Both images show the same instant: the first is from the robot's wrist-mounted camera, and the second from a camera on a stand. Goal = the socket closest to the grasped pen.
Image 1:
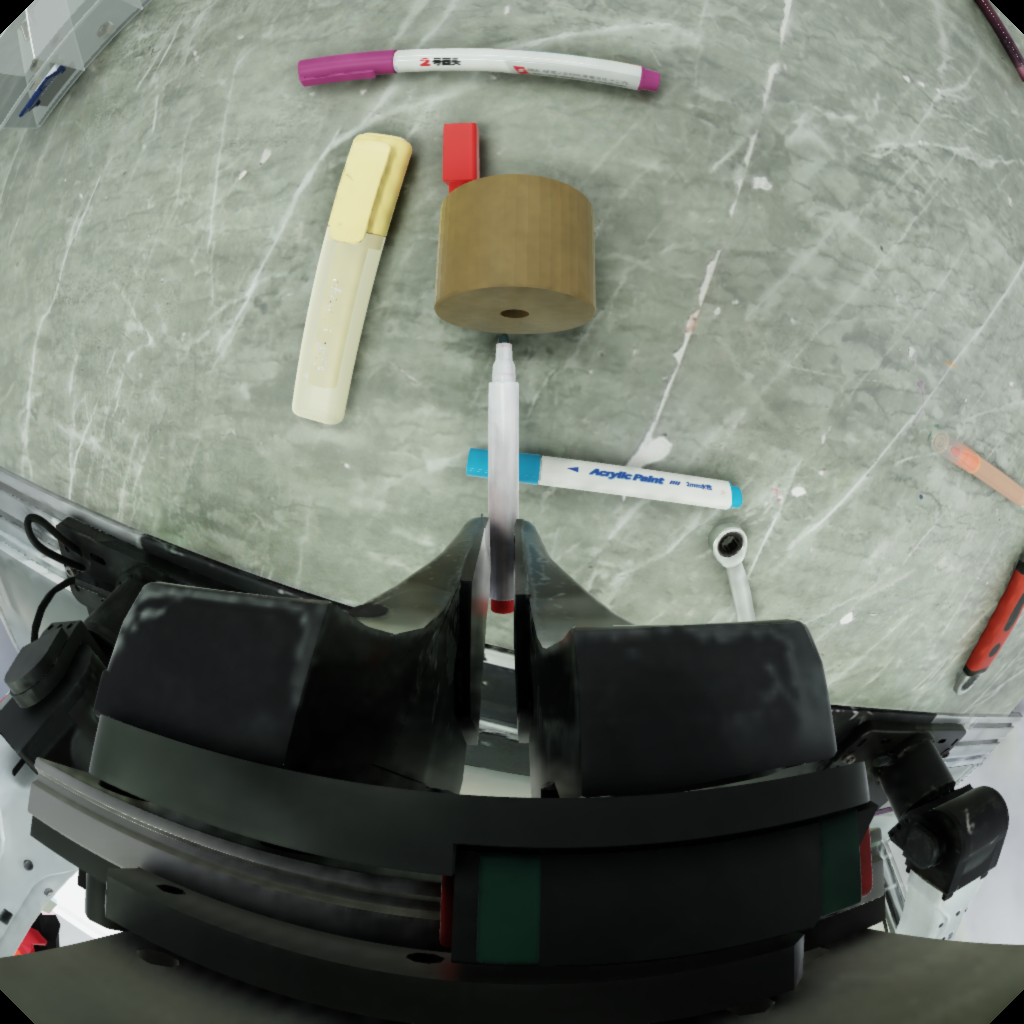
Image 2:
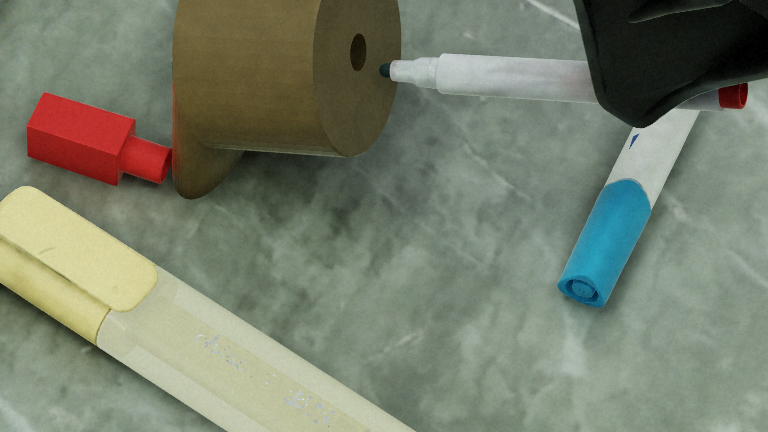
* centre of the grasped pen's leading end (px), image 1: (504, 333)
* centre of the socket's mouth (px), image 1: (514, 313)
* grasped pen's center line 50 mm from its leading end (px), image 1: (503, 495)
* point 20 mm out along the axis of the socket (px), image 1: (513, 377)
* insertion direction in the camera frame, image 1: [0.02, -0.99, -0.10]
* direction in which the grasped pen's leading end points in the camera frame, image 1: [0.00, -0.99, -0.12]
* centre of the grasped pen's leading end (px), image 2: (379, 69)
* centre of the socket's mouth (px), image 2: (358, 52)
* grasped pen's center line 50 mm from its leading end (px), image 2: (584, 82)
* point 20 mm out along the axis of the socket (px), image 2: (437, 56)
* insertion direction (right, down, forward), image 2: [-0.91, -0.07, 0.41]
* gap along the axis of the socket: 5.9 mm
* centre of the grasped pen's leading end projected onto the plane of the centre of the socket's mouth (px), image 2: (356, 68)
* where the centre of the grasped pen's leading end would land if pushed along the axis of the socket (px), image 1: (504, 315)
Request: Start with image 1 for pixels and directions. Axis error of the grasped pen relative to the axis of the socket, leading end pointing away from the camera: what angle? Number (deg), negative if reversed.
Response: -1
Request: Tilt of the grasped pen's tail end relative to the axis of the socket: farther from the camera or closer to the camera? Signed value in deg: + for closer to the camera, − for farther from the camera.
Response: -1
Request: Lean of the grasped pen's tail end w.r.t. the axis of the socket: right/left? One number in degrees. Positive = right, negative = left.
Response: 1
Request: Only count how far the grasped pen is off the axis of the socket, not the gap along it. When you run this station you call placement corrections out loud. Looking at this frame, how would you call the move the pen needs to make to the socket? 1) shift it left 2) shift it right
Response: 2
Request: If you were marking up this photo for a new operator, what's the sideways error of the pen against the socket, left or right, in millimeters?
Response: Left, 3.1 mm
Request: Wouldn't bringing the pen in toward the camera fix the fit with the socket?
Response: Yes
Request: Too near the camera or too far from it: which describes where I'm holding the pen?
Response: Too far from it.
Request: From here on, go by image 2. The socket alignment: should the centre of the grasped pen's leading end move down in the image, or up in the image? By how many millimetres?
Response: up, 3.7 mm
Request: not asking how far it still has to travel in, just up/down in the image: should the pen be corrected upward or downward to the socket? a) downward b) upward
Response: b
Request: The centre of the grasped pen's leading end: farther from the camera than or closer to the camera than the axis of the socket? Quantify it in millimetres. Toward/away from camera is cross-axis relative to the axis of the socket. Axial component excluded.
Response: closer, 0.5 mm
